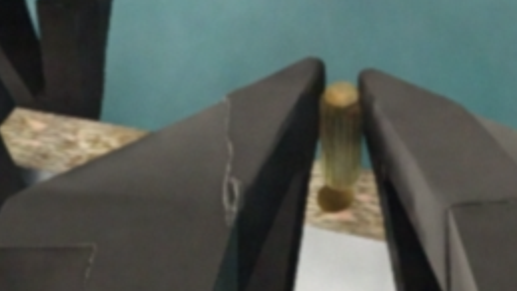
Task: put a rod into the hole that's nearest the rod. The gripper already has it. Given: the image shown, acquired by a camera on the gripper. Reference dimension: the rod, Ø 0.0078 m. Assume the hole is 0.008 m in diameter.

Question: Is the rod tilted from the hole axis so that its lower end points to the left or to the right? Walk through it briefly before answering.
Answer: Lower end at (340, 178)
20 mm back along its center line: (341, 110)
If it were straight, that would be at (312, 112)
The difference has a component of 26.7 px to the right
At about 5.58 px/mm, that's 26.7 / 5.58 = 4.8 mm
Its upper end leans asin(4.8 / 20) = 14° that way, so its lower end points to the left
Answer: Left

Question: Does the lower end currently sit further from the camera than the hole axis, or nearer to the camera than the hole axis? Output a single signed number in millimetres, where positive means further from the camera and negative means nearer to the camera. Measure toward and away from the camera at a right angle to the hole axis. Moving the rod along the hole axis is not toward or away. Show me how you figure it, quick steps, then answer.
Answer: Lower end at (340, 178), hole at (335, 196)
Gap along the axis ≈ 7.8 mm
Pushed straight in, it lands at (350, 201)
Its miss has a component of 10.6 px nearer to the camera
Scale that way ≈ 4.02 px/mm
Offset = 10.6 / 4.02 = 2.6 mm
Answer: -2.6

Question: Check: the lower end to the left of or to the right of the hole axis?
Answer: Right

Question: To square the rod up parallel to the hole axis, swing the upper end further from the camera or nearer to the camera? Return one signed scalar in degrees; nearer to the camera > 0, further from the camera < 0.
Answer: -6

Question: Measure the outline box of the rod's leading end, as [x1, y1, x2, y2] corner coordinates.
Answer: [322, 163, 359, 193]

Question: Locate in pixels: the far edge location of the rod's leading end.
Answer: (334, 164)

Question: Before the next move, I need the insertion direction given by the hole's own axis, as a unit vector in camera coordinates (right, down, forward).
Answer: [0.27, 0.73, 0.63]

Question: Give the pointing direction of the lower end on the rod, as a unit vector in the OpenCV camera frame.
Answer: [0.01, 0.74, 0.67]

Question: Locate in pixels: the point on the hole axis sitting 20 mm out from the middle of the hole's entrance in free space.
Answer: (308, 134)

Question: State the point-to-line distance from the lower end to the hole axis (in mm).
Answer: 3.5 mm
